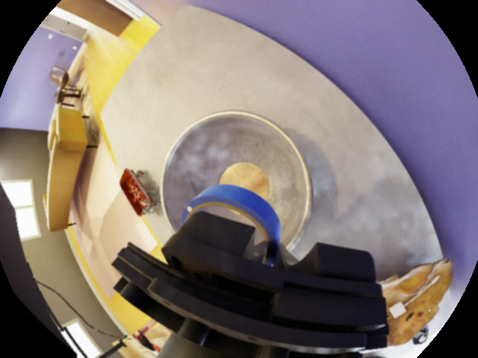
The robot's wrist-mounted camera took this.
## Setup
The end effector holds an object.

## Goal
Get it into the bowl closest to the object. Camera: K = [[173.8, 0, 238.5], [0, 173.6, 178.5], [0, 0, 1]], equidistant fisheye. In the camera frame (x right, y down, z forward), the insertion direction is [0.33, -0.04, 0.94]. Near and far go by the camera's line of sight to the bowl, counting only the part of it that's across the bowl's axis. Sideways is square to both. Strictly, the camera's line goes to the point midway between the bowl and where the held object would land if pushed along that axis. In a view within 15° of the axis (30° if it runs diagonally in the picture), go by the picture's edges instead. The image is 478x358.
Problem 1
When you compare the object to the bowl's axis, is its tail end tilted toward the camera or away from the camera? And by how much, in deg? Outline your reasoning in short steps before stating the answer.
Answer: Leading end at [233, 228]
10 mm back along its center line: [229, 234]
If it were straight, that would be at [229, 231]
The difference has a component of 1.4 px away from the camera
At about 0.92 px/mm, that's 1.4 / 0.92 = 1.5 mm
Its tail end leans asin(1.5 / 10) = 9° that way, so its leading end points toward the camera
=> away, 9°
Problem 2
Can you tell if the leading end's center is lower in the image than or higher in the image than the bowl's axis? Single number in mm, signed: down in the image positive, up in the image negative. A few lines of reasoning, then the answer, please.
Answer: Leading end at [233, 228], bowl at [223, 195]
Gap along the axis ≈ 23.6 mm
Pushed straight in, it lands at [240, 222]
Its miss has a component of 31.8 px down in the image
Scale that way ≈ 0.89 px/mm
Offset = 31.8 / 0.89 = 35.7 mm
=> 35.7
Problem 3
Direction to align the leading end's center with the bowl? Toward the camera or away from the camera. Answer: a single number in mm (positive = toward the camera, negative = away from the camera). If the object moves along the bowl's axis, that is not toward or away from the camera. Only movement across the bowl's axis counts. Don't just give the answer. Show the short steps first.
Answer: Leading end at [233, 228], bowl at [223, 195]
Gap along the axis ≈ 23.6 mm
Pushed straight in, it lands at [240, 222]
Its miss has a component of 2.6 px toward the camera
Scale that way ≈ 0.81 px/mm
Offset = 2.6 / 0.81 = 3.2 mm
=> -3.2
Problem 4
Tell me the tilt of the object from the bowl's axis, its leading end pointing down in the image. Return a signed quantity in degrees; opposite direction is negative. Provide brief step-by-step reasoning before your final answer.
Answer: Leading end at [233, 228]
10 mm back along its center line: [229, 234]
If it were straight, that would be at [229, 231]
The difference has a component of 2.6 px down in the image
At about 1.04 px/mm, that's 2.6 / 1.04 = 2.5 mm
Its tail end leans asin(2.5 / 10) = 14° that way, so its leading end points up in the image
=> -14
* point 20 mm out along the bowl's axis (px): [215, 198]
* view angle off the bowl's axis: 26°
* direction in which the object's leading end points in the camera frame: [0.32, -0.33, 0.89]
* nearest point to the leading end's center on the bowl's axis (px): [213, 198]
